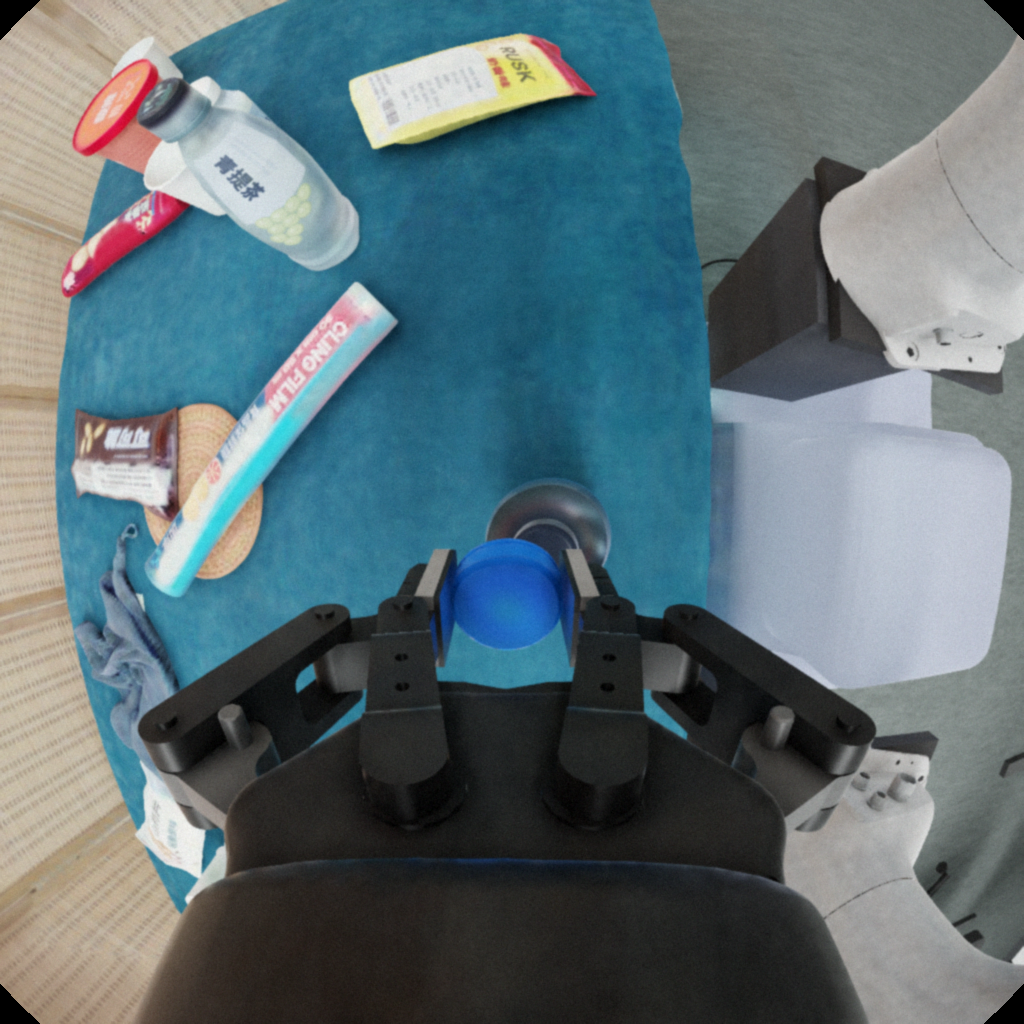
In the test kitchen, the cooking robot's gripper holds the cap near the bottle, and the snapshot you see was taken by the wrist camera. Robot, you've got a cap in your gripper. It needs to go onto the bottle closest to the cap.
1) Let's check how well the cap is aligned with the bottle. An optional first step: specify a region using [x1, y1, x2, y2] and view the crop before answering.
[440, 430, 660, 650]
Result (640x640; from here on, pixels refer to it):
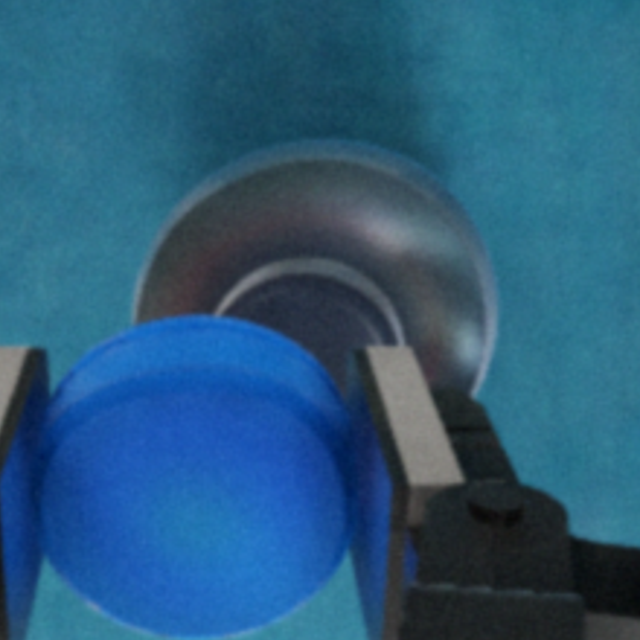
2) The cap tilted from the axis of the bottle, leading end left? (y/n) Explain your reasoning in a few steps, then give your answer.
Leading end at [196, 450]
10 mm back along its center line: [196, 493]
If it were straight, that would be at [185, 473]
The difference has a component of 11.2 px right
At about 9.56 px/mm, that's 11.2 / 9.56 = 1.2 mm
Its tail end leans asin(1.2 / 10) = 7° that way, so its leading end points left
Answer: yes
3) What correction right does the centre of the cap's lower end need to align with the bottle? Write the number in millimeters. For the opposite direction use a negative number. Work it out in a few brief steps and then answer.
Leading end at [196, 450], bottle at [300, 373]
Gap along the axis ≈ 38.9 mm
Pushed straight on, it lands at [229, 383]
Its miss has a component of 70.9 px left
Scale that way ≈ 7.26 px/mm
Offset = 70.9 / 7.26 = 9.8 mm
Answer: 9.8
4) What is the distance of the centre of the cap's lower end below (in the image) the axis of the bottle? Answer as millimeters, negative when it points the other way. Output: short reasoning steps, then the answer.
Leading end at [196, 450], bottle at [300, 373]
Gap along the axis ≈ 38.9 mm
Pushed straight on, it lands at [229, 383]
Its miss has a component of 10.5 px down in the image
Scale that way ≈ 7.13 px/mm
Offset = 10.5 / 7.13 = 1.5 mm
Answer: 1.5
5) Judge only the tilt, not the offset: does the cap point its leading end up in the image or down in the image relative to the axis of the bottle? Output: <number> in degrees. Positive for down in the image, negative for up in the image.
-13
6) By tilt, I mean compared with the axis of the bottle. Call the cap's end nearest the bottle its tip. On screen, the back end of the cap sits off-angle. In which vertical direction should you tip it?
Up
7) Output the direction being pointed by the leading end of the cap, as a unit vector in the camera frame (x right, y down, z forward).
[-0.01, -0.31, 0.95]
